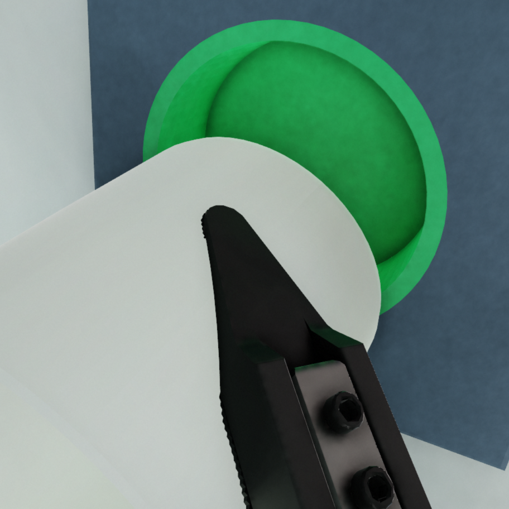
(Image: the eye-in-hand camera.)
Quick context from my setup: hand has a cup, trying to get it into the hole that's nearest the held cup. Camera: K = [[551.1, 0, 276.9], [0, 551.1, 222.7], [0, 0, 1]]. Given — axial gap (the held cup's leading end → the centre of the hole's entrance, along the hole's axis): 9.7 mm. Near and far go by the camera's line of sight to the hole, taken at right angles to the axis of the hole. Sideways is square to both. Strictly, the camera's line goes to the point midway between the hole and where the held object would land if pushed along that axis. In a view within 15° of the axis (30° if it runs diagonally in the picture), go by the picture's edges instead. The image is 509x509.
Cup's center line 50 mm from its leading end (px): [130, 391]
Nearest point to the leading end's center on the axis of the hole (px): [265, 203]
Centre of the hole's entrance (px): [279, 191]
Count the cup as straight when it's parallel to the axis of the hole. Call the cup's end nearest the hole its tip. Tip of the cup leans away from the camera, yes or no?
No
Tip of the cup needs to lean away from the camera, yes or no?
Yes
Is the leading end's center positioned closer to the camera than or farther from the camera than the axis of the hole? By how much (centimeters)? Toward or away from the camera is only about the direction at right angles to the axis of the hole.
Farther, 1.57 cm
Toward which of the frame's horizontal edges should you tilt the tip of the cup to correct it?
Toward the bottom edge
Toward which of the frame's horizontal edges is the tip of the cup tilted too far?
Toward the top edge
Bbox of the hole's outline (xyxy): [156, 41, 426, 316]
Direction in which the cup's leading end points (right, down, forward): [0.48, -0.50, 0.72]
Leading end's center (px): [253, 261]
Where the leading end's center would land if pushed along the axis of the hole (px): [267, 247]
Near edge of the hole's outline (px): [384, 90]
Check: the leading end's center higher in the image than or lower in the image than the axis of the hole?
Lower
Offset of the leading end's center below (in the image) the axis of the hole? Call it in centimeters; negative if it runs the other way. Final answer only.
0.93
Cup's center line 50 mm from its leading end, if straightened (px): [149, 367]
